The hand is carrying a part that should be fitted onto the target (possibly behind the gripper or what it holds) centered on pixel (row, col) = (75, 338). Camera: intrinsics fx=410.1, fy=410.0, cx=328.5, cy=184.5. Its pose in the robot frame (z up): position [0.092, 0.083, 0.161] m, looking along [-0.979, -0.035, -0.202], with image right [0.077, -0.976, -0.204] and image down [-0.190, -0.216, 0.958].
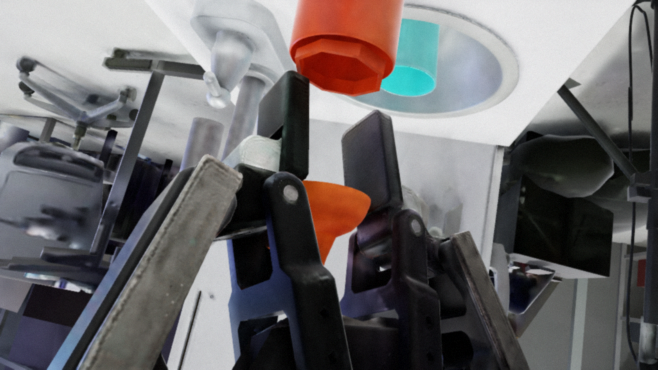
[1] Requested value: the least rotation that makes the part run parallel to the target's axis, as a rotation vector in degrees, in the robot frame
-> [-5, -6, 0]
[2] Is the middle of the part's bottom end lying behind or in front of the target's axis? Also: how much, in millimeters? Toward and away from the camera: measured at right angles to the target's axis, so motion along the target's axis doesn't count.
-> 13 mm behind
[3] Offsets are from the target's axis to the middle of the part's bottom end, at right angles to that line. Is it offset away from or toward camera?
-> Away
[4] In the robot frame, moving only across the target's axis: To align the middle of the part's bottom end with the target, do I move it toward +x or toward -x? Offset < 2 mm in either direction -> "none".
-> +x
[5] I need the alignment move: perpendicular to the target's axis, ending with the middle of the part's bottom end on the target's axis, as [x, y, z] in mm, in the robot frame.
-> [12.6, 1.8, 0.0]
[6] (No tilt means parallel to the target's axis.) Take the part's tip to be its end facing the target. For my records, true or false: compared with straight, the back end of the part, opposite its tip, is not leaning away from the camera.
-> True
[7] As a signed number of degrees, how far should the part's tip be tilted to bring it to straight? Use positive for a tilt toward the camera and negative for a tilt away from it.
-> +6°
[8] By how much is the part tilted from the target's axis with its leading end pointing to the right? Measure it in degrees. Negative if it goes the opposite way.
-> -5
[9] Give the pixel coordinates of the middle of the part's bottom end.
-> [317, 195]
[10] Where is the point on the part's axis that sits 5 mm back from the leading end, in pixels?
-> [315, 210]
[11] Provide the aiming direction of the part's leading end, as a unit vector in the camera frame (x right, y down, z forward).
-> [0.11, -0.95, 0.31]
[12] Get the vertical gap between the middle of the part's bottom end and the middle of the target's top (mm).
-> 37
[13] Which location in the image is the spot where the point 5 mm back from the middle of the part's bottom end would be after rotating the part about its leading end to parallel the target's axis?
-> [314, 210]
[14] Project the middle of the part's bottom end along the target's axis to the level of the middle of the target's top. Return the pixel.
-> [340, 92]
